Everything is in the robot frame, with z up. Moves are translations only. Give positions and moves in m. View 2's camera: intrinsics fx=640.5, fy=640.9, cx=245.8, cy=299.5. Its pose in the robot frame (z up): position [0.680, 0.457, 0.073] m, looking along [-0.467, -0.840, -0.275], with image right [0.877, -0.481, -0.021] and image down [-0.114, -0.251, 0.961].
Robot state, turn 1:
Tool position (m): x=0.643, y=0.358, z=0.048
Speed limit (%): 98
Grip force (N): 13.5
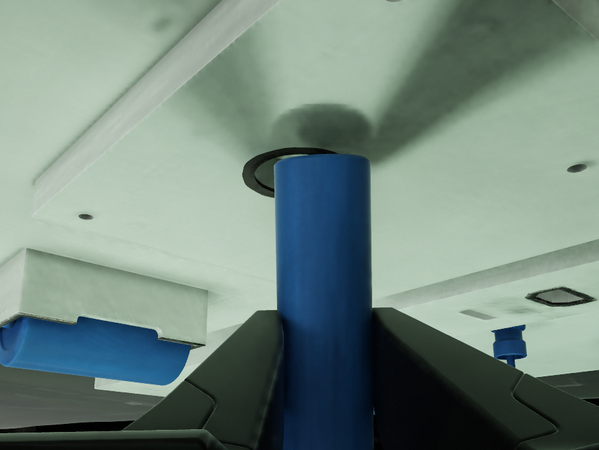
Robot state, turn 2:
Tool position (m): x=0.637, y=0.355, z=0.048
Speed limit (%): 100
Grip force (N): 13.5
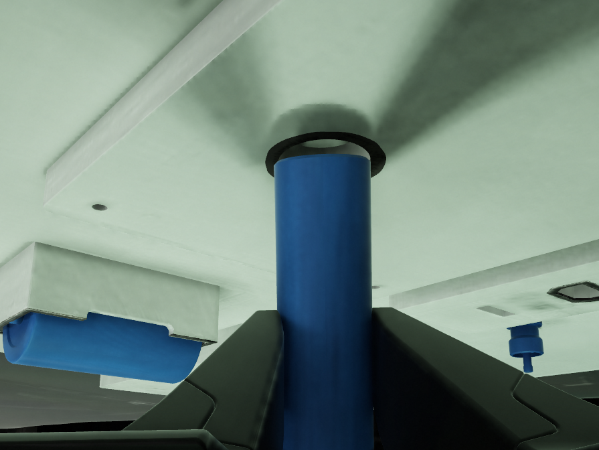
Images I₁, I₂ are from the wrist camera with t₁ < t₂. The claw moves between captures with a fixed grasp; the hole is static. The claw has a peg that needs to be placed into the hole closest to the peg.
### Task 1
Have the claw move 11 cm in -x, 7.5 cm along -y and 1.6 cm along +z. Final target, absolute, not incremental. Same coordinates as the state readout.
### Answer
x=0.527, y=0.280, z=0.064
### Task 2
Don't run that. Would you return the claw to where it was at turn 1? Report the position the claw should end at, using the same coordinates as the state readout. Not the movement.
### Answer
x=0.643, y=0.358, z=0.048
